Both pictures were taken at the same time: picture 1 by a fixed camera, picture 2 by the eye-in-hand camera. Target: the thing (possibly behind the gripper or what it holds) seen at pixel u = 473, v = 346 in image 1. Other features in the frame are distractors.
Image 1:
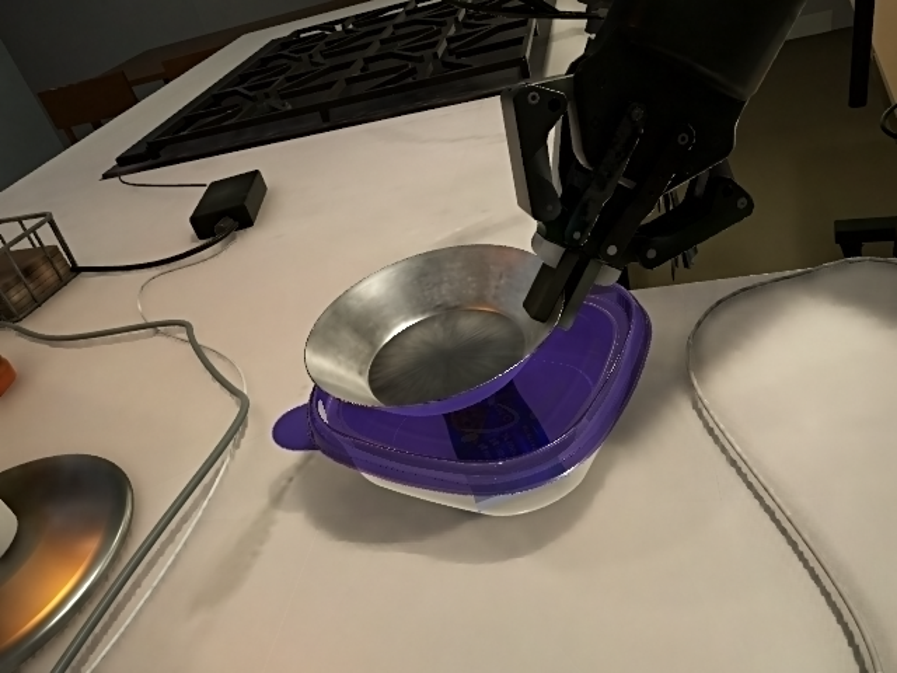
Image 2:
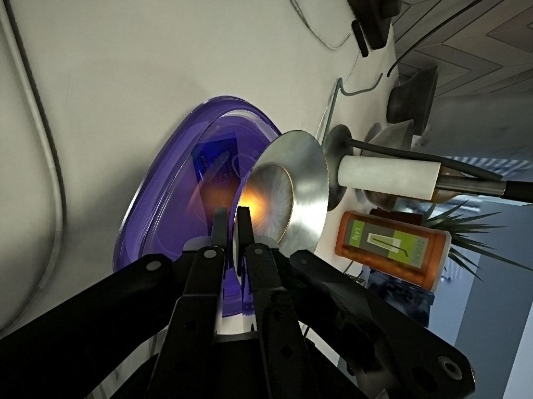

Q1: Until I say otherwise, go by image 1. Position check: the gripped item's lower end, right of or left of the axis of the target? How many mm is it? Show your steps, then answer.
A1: Leading end at (445,358), target at (473,346)
Gap along the axis ≈ 2.8 mm
Pushed straight in, it lands at (447,362)
Its miss has a component of 30.3 px left
Scale that way ≈ 1.89 px/mm
Offset = 30.3 / 1.89 = 16.0 mm
=> 16.0 mm left
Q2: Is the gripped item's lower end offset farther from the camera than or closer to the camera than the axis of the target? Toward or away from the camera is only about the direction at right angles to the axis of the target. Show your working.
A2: Image 1: leading end at (445,358), target at (473,346)
Image 2: leading end at (267,210), target at (252,222)
Let g be the gap along the axis, d the offset away from image 1's camera, and s the offset to the right in image 1
s ≈ -16.1 mm
In image 1 it looks -2.1 mm out along the axis: 0.82 g + 0.57 d + 0.01 s = -2.1
In image 2 it looks -14.9 mm across the axis (down is positive): 0.84 d + 0.54 s = -14.9
Solving: g = 2.8 mm, d = -7.4 mm
=> closer
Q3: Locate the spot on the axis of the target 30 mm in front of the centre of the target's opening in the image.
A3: (460,299)
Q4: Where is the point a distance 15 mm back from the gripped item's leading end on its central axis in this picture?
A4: (438,336)
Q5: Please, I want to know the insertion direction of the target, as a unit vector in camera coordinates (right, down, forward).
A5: [0.25, 0.80, 0.55]
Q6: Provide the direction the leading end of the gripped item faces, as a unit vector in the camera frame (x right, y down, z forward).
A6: [0.26, 0.78, 0.56]
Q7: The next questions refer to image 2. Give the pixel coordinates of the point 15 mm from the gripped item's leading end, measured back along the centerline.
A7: (281,214)
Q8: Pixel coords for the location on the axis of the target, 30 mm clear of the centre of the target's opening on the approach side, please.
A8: (281,233)
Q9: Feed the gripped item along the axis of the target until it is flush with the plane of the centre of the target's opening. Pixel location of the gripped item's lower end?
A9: (265,209)
